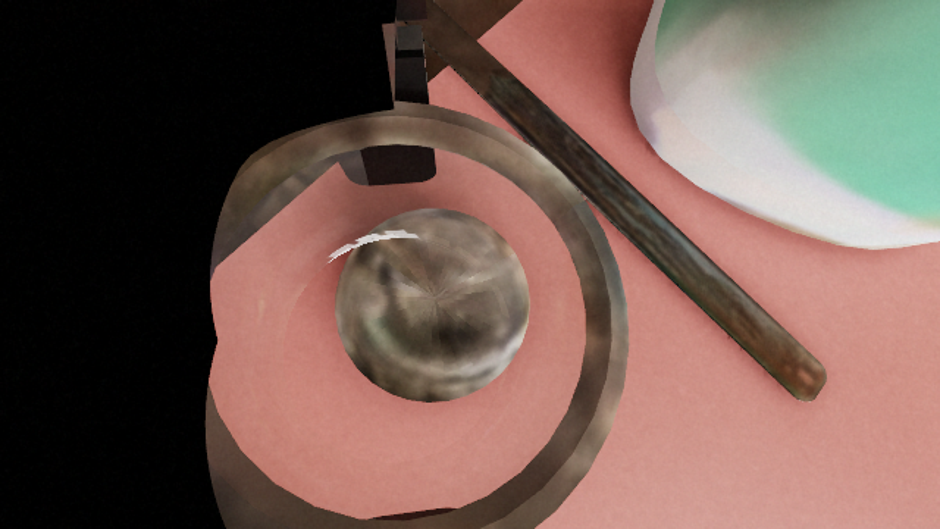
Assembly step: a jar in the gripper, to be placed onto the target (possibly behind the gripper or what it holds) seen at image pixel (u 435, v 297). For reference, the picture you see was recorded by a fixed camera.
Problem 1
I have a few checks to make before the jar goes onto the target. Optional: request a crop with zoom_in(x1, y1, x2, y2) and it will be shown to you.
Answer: zoom_in(230, 129, 630, 529)
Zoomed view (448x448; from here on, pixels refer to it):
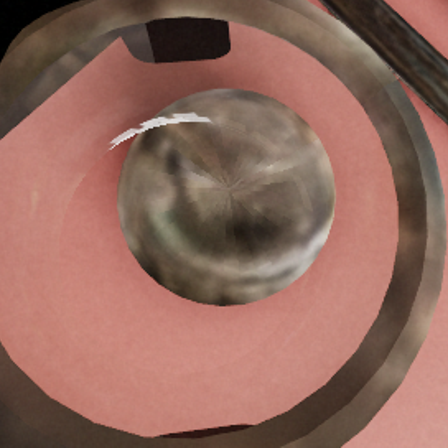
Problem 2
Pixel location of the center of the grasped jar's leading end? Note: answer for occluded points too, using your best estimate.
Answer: [193, 235]
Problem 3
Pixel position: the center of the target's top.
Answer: [229, 188]
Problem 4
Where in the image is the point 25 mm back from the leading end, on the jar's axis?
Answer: [198, 222]
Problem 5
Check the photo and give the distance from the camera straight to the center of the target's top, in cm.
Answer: 11.6 cm
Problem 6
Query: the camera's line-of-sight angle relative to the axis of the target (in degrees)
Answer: 6.3
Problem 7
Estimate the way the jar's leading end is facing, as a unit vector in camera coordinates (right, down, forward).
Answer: [-0.23, 0.31, 0.92]
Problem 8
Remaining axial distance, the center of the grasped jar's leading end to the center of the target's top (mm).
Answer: Can't tell exactly when looking along the axis: roughly 2 to 15 mm. A look from the side would settle it.
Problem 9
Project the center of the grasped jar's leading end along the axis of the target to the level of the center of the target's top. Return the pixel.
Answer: [196, 234]
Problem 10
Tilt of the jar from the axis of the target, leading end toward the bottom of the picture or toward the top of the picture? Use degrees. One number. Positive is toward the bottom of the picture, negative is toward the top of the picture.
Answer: +6.8
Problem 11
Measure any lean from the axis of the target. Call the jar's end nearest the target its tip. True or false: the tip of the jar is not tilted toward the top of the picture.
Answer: True
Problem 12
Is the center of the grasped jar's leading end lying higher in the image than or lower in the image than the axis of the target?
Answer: lower
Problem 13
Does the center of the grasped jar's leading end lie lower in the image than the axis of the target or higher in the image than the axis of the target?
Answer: lower
